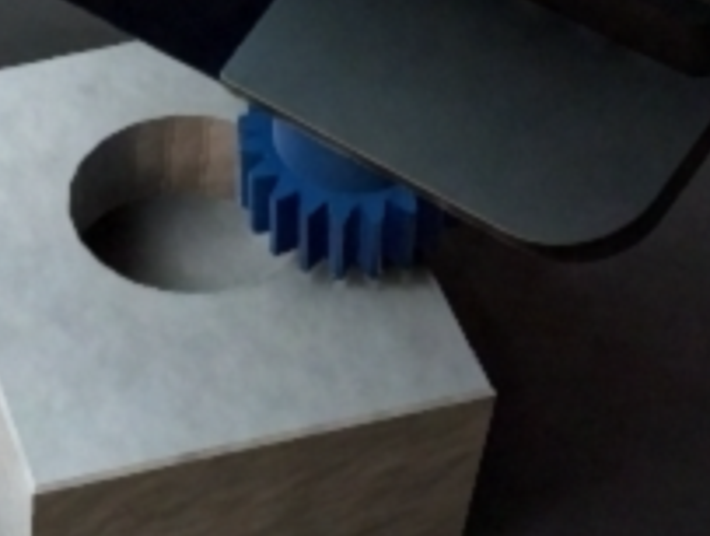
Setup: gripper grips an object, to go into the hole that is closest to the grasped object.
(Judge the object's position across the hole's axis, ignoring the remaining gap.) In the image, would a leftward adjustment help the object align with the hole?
Yes

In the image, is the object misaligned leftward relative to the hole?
No

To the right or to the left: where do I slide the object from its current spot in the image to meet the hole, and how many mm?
To the left, 15.9 mm

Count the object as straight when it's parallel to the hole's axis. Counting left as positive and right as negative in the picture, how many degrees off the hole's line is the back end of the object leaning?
4°

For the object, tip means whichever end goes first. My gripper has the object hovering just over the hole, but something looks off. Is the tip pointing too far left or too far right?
Too far right.

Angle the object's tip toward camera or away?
toward

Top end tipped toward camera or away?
toward
